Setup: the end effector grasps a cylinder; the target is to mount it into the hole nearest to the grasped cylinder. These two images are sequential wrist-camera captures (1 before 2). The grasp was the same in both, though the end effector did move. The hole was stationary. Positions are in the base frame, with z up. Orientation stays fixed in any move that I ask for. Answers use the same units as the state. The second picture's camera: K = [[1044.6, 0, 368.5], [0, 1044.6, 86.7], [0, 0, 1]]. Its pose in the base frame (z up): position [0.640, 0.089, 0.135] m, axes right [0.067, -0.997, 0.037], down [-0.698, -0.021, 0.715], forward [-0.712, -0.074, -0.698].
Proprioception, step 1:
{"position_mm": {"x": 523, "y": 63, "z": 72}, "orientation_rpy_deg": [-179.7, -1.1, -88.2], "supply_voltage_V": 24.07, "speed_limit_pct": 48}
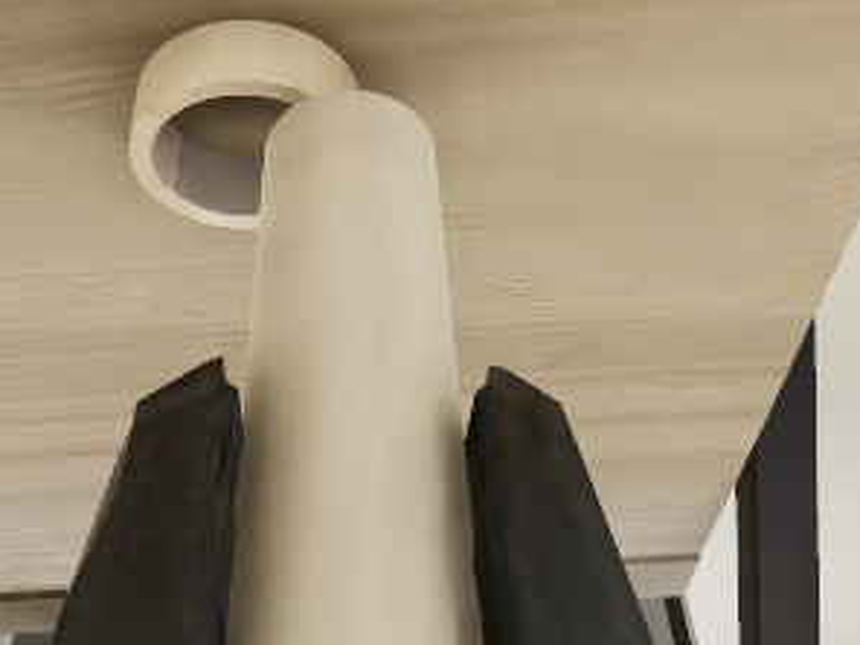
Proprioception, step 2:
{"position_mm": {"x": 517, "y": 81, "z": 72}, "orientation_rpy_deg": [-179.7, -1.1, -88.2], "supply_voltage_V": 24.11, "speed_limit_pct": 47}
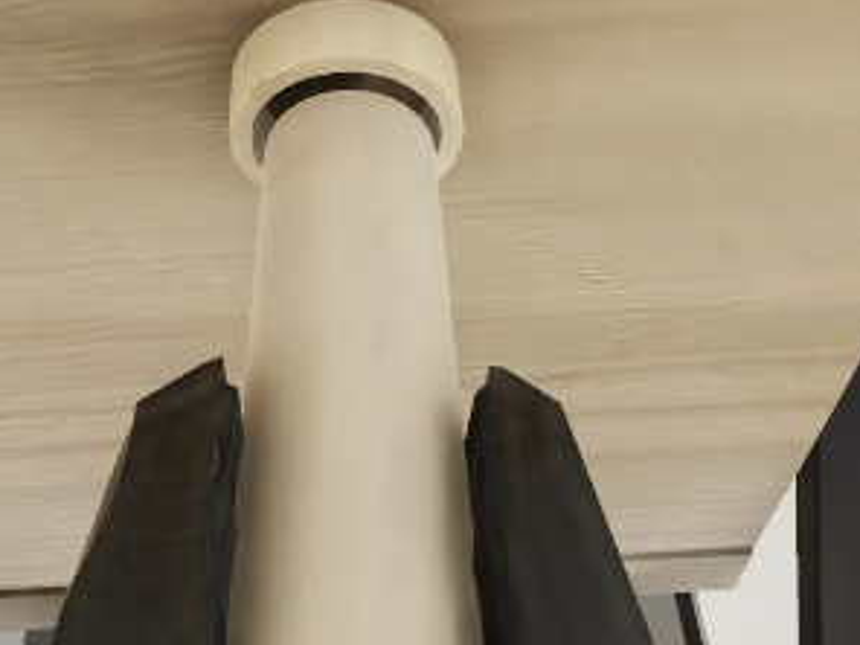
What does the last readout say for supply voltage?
24.11 V

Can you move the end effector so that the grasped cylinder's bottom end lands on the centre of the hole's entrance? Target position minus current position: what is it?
{"x": 0, "y": 1, "z": -3}

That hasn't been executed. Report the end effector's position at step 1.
{"x": 523, "y": 63, "z": 72}

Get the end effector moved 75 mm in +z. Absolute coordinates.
{"x": 517, "y": 81, "z": 147}
